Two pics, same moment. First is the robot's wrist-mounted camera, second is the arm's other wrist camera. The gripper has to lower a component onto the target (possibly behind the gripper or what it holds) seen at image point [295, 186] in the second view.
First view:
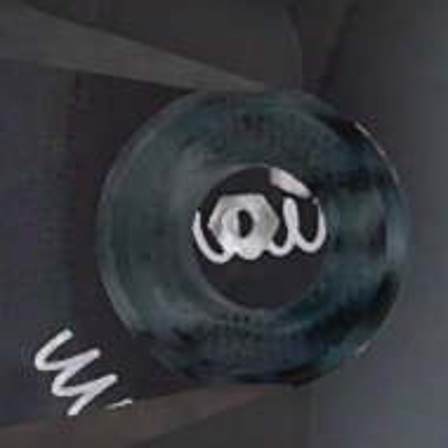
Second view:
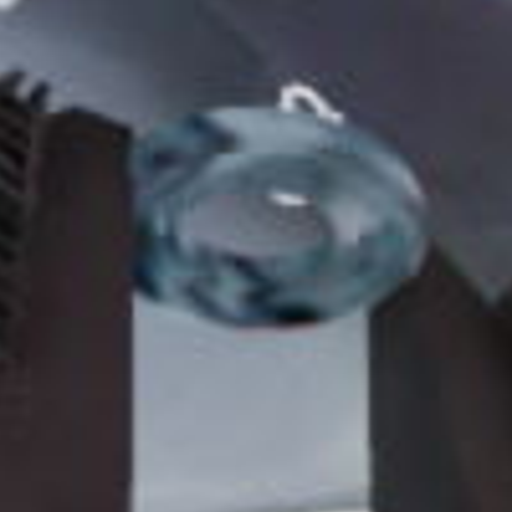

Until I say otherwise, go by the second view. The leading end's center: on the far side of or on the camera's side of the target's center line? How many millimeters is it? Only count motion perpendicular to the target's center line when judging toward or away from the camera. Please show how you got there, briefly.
The second view: leading end at (260, 213), target at (295, 186)
The first view: leading end at (264, 238), target at (237, 221)
Let g be the gap along the axis, d the offset away from the second view's camera, and s the offset to the right in the second view
s ≈ -5.1 mm
In the second view it looks 4.0 mm out along the axis: 0.78 g + 0.62 d + 0.01 s = 4.0
In the first view it looks -4.1 mm out along the axis: 0.38 g - 0.76 d + 0.52 s = -4.1
Solving: g = 2.6 mm, d = 3.2 mm
=> far side, 3.2 mm
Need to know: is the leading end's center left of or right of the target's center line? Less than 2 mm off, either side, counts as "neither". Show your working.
Leading end at (260, 213), target at (295, 186)
Gap along the axis ≈ 2.7 mm
Pushed straight on, it lands at (260, 198)
Its miss has a component of 34.5 px left
Scale that way ≈ 6.77 px/mm
Offset = 34.5 / 6.77 = 5.1 mm
=> left
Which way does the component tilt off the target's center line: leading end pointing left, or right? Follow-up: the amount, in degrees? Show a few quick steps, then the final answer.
Leading end at (260, 213)
10 mm back along its center line: (259, 270)
If it were straight, that would be at (259, 270)
The difference has a component of 0.0 px right
At about 7.09 px/mm, that's 0.0 / 7.09 = 0.0 mm
Its tail end leans asin(0.0 / 10) = 0° that way
=> 0°
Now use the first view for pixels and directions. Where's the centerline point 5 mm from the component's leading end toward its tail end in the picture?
(252, 238)
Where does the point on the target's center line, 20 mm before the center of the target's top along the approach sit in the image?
(180, 218)
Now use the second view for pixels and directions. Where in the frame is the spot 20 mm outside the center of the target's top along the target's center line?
(295, 302)
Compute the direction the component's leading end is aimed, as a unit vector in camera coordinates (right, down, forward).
[0.04, -0.72, 0.69]
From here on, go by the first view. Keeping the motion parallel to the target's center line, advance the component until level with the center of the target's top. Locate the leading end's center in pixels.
(271, 238)
